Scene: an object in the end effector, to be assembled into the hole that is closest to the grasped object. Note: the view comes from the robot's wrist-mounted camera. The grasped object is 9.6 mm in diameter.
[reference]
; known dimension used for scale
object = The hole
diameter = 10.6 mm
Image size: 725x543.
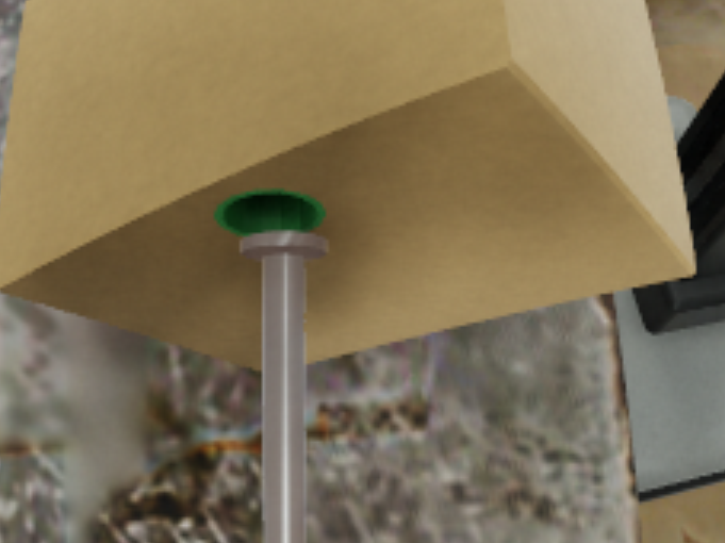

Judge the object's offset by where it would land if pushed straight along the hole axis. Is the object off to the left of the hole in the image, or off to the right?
It's off to the right.
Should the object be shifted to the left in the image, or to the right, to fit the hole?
It should be shifted to the left.
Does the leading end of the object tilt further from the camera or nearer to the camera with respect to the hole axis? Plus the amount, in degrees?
13° nearer
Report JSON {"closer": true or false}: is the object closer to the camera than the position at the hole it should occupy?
{"closer": false}
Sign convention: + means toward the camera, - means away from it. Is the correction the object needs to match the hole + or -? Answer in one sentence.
The correction is +.
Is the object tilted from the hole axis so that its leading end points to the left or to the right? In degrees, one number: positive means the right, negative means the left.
+1
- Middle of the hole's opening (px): (269, 215)
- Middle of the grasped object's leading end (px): (283, 232)
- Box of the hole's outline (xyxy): [222, 193, 317, 235]
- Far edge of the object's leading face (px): (283, 241)
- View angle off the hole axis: 63°
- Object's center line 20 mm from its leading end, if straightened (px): (286, 402)
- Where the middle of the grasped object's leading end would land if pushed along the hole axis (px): (283, 222)
